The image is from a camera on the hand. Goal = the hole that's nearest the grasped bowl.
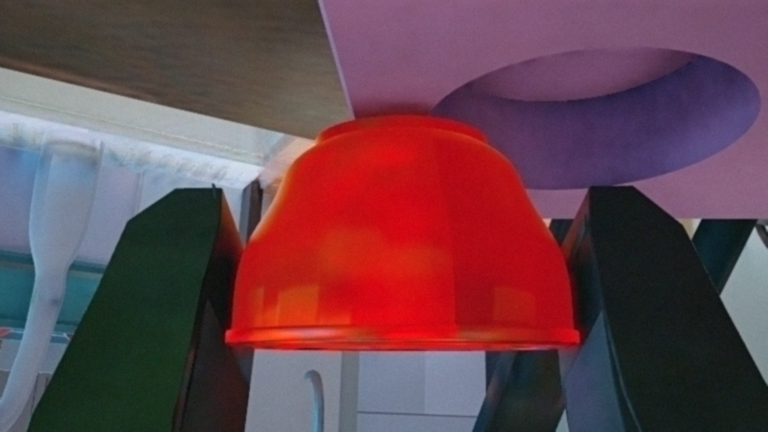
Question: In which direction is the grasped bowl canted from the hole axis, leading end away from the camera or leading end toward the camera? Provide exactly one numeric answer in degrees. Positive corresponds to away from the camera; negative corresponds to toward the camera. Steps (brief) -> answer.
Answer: If it were straight, the grasped bowl would be seen about 66° from end-on
It's seen about 71° from end-on
Its tail end leans 71 - 66 = 5° away from the camera, so its leading end points toward the camera
Answer: -5
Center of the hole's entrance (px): (580, 134)
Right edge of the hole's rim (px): (750, 127)
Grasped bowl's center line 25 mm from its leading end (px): (401, 321)
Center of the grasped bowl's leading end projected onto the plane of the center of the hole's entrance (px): (400, 137)
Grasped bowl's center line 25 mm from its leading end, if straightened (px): (397, 319)
